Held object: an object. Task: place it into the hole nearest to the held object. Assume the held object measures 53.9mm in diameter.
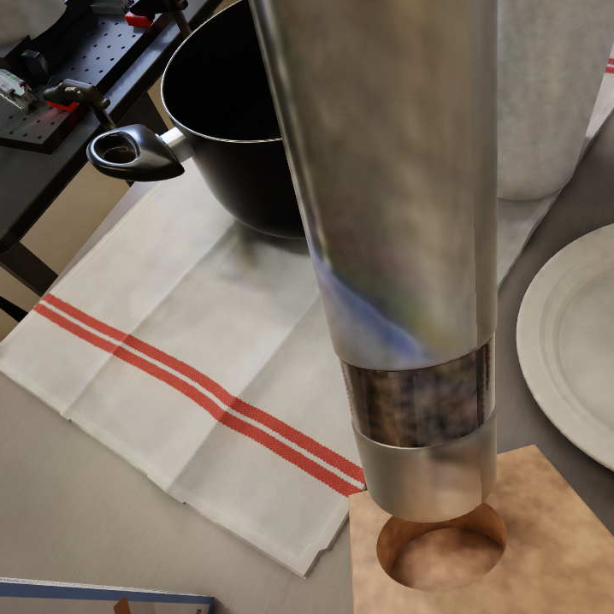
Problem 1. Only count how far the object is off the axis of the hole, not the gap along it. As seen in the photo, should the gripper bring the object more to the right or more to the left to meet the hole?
It should bring it more to the left.

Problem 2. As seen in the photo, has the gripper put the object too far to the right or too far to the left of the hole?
It has put it too far to the right.

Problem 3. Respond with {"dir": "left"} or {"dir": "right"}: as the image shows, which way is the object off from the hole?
{"dir": "right"}

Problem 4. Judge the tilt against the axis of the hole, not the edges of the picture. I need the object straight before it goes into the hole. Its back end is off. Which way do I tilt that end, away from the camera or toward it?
Away from the camera.

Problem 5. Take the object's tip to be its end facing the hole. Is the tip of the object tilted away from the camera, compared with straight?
Yes

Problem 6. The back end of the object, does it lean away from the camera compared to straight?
No

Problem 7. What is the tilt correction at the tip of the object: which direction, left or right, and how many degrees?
Right, 6°

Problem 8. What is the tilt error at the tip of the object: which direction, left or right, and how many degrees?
Left, 6°

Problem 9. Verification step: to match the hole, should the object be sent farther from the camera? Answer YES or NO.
NO
